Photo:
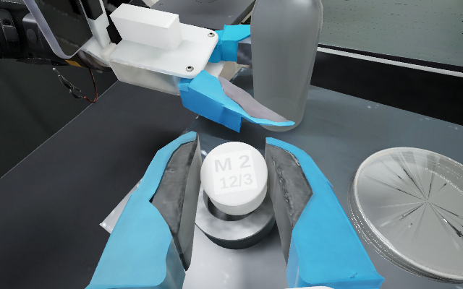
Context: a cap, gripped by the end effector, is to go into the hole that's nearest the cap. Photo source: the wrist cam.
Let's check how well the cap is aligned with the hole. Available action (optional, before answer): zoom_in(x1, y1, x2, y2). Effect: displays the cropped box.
zoom_in(160, 110, 300, 250)
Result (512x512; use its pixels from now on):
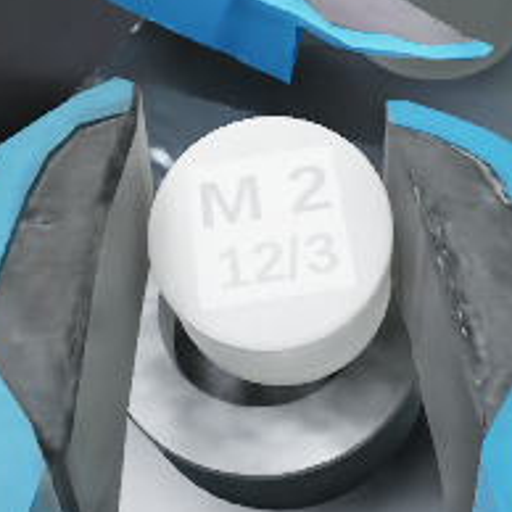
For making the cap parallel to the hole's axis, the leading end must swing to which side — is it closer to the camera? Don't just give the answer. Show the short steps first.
If it were straight, the cap would be seen about 26° from end-on
It's seen about 17° from end-on
Its rear end leans 26 - 17 = 9° closer to the camera, so its leading end points farther from the camera
So: Yes
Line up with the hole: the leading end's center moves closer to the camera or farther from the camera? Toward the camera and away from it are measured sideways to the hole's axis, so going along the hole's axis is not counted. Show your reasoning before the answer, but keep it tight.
Leading end at (281, 271), hole at (262, 298)
Gap along the axis ≈ 13.1 mm
Pushed straight in, it lands at (288, 299)
Its miss has a component of 8.5 px closer to the camera
Scale that way ≈ 4.59 px/mm
Offset = 8.5 / 4.59 = 1.9 mm
So: Farther
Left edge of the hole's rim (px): (158, 328)
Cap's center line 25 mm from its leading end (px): (269, 228)
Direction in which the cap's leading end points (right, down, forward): [0.10, 0.45, 0.89]
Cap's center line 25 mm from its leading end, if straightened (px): (265, 206)
